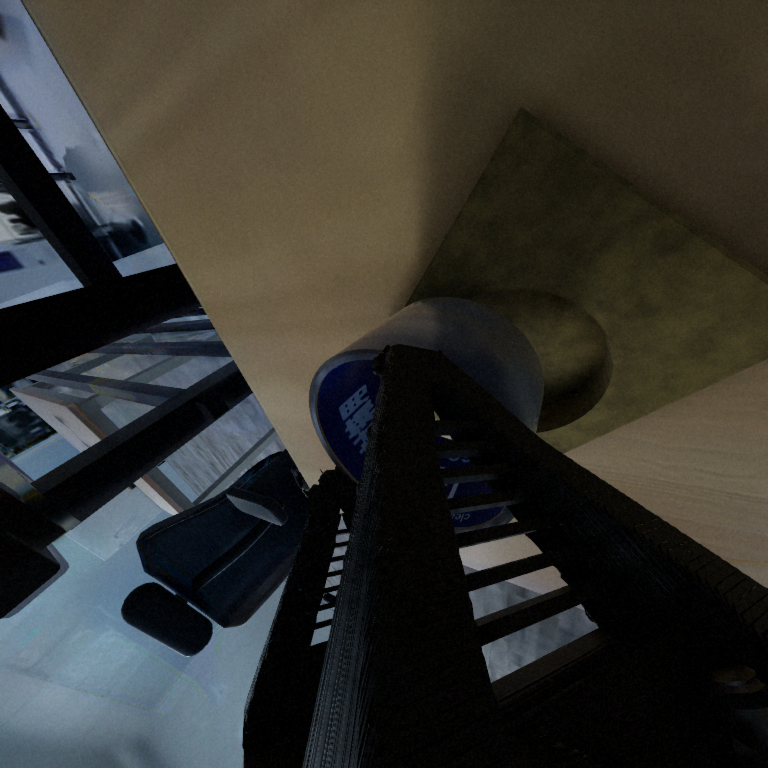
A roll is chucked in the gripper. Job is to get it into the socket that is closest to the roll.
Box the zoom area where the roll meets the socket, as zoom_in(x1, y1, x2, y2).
zoom_in(350, 100, 750, 500)
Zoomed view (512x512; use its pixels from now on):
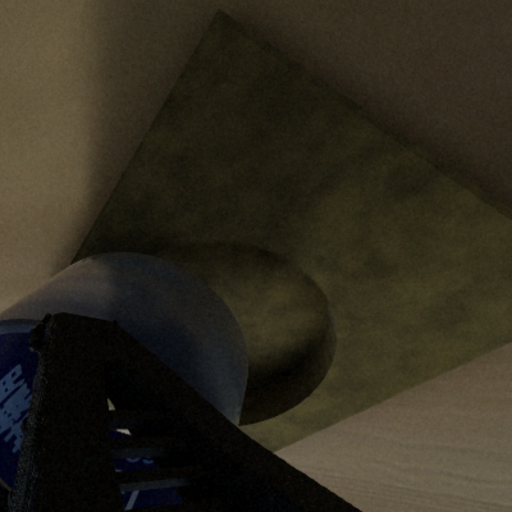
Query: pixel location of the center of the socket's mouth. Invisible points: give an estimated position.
x=200, y=347
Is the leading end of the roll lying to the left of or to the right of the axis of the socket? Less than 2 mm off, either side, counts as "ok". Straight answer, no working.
Left
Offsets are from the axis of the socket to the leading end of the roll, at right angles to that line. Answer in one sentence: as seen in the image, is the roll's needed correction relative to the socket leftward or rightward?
Its needed correction is rightward.
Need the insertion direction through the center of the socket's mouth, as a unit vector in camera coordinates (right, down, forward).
[0.44, -0.56, 0.70]
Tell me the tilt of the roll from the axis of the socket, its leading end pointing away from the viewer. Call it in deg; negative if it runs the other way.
+2
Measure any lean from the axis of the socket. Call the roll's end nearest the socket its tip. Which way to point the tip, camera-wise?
Toward the camera.
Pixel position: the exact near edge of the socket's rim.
x=246, y=243
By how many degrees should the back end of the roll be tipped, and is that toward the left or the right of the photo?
5°, toward the right.
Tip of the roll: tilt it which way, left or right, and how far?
5° to the left
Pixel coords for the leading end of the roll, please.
x=124, y=360
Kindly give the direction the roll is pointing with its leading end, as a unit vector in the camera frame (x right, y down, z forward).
[0.51, -0.51, 0.70]
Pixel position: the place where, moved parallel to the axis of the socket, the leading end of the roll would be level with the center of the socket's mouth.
x=136, y=336
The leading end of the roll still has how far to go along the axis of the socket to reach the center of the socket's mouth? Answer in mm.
19 mm
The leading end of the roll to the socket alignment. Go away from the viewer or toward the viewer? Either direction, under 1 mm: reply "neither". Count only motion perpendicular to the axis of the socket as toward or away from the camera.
Toward
